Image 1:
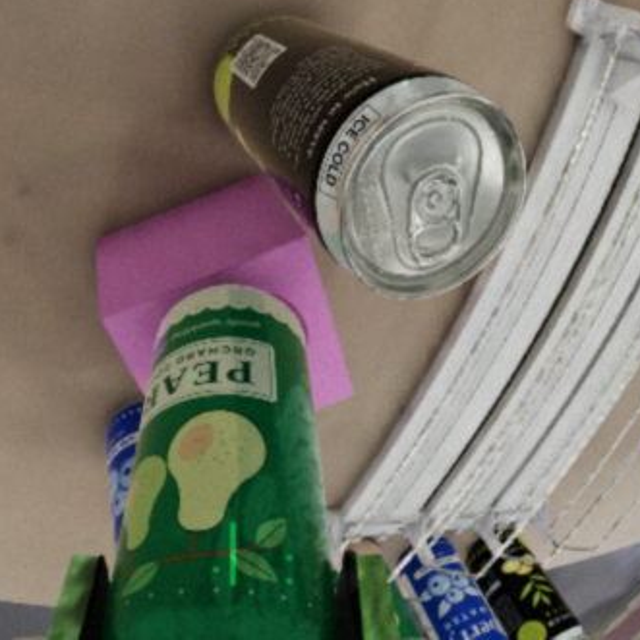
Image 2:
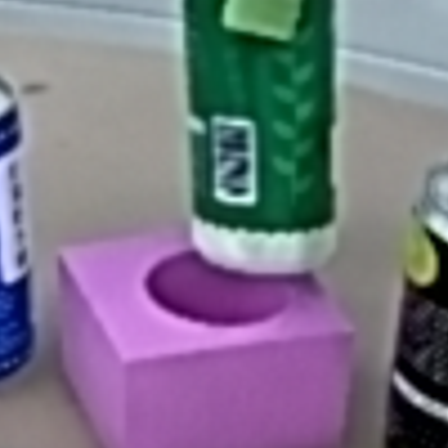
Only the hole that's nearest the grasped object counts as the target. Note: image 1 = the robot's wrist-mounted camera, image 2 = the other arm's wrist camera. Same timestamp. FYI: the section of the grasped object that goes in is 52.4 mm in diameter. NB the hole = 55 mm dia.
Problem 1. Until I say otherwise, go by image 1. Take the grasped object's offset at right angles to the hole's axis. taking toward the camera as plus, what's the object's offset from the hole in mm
+18 mm

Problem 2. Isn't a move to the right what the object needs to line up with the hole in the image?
Yes

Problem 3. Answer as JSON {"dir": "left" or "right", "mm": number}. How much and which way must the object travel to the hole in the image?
{"dir": "right", "mm": 2}

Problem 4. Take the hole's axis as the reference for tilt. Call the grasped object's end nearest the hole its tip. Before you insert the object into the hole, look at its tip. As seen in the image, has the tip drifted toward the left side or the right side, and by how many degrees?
The right side, 13.5 degrees
